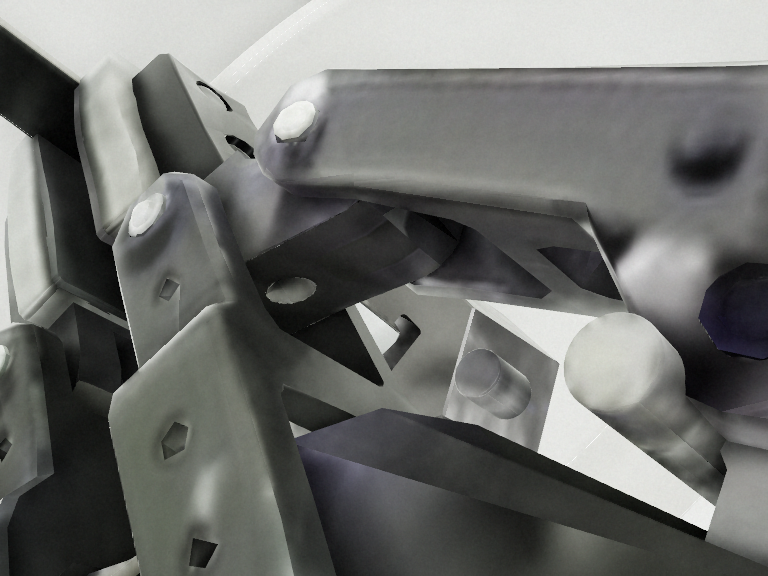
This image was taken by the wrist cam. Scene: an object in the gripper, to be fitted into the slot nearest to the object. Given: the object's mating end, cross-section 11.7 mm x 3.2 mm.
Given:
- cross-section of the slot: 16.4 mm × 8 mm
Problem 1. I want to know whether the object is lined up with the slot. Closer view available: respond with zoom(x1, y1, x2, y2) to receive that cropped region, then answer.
zoom(310, 290, 480, 460)
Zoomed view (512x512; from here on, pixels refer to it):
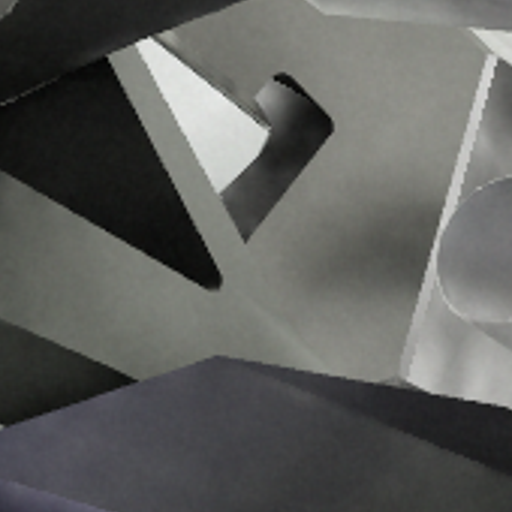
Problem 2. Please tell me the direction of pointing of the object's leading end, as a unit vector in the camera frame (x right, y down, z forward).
[0.61, 0.50, 0.61]
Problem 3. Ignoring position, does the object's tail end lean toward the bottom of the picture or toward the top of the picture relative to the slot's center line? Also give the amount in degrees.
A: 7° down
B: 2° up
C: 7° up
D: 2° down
C
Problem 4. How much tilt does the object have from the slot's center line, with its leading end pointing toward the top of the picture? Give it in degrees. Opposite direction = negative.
-7
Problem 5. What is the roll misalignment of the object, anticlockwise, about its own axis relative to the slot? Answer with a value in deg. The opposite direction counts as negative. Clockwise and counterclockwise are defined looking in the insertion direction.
-9
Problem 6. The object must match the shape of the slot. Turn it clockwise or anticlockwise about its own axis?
anticlockwise
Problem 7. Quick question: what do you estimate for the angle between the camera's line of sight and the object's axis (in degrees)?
50
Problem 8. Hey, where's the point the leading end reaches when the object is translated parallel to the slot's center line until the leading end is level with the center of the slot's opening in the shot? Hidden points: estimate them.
(276, 211)
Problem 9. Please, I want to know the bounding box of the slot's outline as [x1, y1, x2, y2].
[137, 64, 338, 315]
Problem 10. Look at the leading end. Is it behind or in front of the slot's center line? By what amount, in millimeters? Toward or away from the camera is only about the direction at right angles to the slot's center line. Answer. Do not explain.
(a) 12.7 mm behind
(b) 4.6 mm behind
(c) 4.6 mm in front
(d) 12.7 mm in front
c
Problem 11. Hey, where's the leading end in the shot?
(212, 177)
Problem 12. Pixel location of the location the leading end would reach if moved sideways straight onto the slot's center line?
(171, 154)
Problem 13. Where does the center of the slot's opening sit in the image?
(235, 188)
